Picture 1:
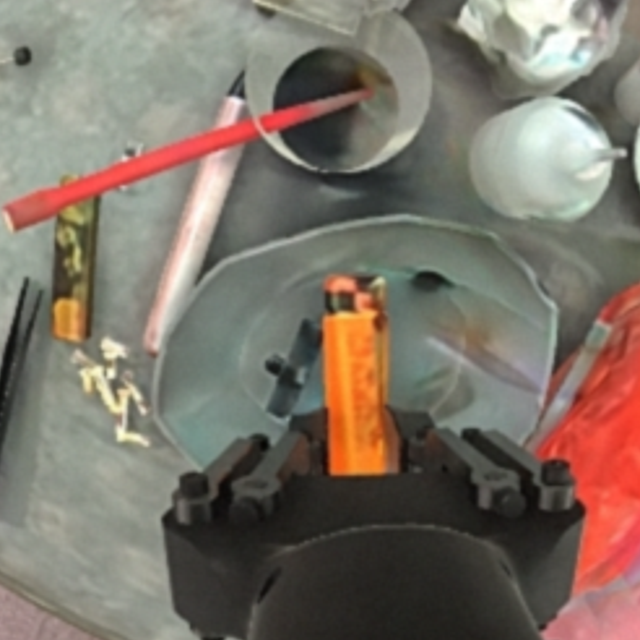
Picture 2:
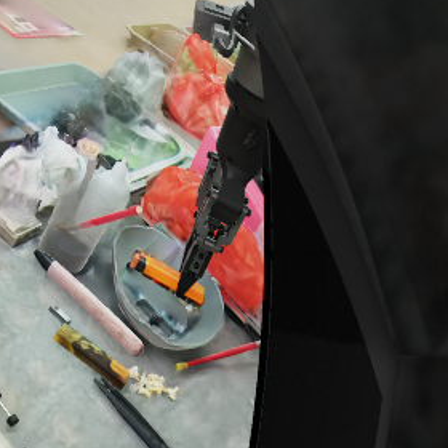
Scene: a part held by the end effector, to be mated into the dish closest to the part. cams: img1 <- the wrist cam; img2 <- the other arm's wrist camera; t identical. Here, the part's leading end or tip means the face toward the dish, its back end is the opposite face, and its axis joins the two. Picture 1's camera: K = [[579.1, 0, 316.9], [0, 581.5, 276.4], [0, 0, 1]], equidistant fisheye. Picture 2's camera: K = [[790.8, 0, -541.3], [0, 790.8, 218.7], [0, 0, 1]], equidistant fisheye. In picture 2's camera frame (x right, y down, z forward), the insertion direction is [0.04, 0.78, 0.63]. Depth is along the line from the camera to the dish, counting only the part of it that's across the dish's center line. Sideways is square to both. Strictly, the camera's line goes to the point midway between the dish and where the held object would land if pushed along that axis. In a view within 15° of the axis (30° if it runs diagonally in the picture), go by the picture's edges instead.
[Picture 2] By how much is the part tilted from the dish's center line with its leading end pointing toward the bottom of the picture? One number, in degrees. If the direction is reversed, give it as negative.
0
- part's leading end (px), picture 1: (355, 377)
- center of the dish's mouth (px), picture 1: (356, 379)
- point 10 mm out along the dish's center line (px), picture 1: (357, 388)
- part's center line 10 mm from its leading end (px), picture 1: (356, 385)
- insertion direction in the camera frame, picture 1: [0.02, -0.15, 0.99]
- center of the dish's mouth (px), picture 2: (167, 282)
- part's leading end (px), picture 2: (166, 282)
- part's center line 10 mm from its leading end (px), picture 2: (171, 273)
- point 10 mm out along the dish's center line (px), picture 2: (172, 274)
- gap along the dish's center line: 0.0002 m
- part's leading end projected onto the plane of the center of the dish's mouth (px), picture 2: (165, 282)
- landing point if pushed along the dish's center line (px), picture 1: (355, 376)
